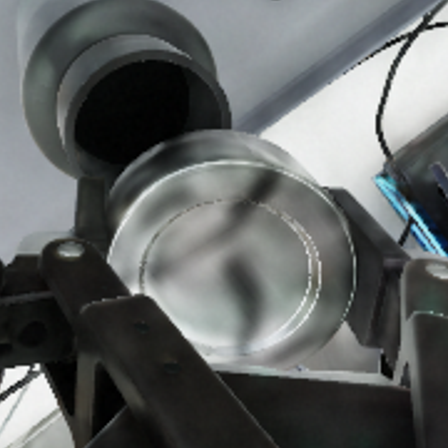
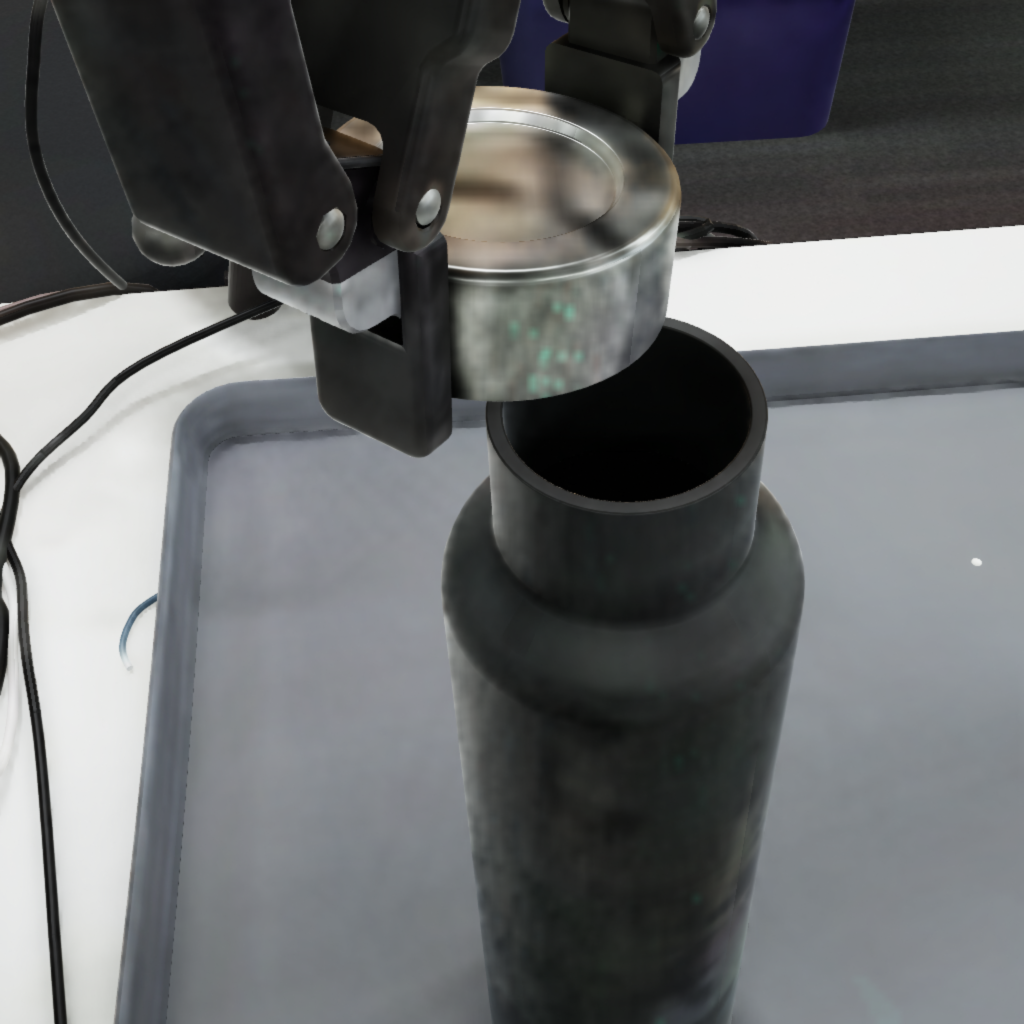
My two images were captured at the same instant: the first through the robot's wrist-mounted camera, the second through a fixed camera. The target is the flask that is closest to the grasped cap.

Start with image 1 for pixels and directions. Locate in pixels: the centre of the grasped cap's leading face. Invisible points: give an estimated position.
[210, 234]
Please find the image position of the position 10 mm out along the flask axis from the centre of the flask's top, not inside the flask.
[156, 145]
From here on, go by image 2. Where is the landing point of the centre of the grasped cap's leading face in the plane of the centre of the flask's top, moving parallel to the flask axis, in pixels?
[498, 405]
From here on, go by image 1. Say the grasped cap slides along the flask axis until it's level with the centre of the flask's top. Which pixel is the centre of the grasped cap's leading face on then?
[183, 195]
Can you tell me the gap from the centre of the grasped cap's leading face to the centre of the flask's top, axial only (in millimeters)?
25.9 mm
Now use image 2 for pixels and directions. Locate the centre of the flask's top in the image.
[626, 407]
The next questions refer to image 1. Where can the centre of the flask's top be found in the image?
[148, 134]
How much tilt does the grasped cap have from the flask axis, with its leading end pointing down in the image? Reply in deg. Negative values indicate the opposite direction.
0
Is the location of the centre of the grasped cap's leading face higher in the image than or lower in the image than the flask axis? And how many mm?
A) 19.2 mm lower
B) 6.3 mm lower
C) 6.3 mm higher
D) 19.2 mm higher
A
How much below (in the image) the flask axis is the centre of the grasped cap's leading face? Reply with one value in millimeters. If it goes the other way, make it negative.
19.2
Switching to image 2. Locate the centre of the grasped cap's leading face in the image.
[491, 293]
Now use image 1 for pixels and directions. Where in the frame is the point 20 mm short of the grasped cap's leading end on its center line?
[225, 275]
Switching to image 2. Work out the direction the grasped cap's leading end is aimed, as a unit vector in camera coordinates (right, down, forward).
[-0.04, 0.73, 0.68]
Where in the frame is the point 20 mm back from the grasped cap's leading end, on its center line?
[495, 186]
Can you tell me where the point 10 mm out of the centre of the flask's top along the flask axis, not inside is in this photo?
[626, 365]
